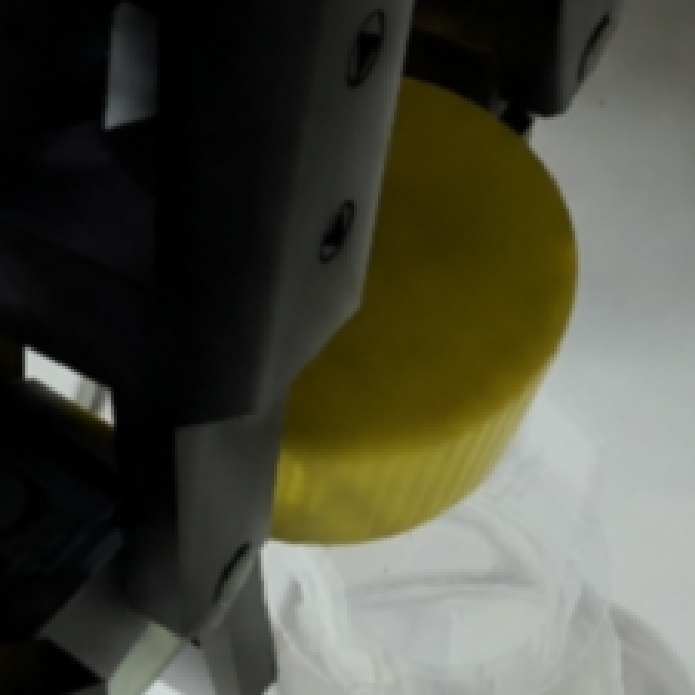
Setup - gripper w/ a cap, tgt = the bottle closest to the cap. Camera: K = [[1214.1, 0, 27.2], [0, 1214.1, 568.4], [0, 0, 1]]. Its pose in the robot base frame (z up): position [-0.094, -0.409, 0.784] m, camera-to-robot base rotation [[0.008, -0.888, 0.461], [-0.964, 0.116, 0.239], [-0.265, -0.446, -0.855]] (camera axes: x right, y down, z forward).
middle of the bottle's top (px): (436, 471)
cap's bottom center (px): (315, 361)
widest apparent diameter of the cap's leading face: 414 px
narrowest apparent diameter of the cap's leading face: 351 px
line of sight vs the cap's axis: 32°
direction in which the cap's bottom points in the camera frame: [0.12, 0.37, 0.92]
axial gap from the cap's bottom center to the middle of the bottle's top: 11.3 mm
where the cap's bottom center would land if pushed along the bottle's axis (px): (322, 432)
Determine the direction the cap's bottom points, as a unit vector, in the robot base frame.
[0.10, 0.15, -0.98]
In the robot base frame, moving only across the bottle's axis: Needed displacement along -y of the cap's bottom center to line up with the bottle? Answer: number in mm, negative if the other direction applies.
9.4
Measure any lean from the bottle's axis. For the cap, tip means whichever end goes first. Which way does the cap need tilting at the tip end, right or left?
Right
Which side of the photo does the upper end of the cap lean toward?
The right.
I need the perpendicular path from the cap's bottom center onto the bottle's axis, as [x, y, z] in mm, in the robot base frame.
[-5.8, -9.4, 0.0]
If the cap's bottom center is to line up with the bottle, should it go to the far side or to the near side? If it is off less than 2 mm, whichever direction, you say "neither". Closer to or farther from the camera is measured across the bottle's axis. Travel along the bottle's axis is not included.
near side
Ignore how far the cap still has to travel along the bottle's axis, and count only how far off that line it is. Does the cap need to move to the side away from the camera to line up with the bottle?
No
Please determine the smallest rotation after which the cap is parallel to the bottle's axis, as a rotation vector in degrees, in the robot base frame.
[-9, 6, 0]
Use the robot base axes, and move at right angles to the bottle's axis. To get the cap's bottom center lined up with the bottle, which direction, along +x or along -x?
-x
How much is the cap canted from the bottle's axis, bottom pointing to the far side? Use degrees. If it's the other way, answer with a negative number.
5
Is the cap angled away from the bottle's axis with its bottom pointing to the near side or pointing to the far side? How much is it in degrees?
far side, 5°
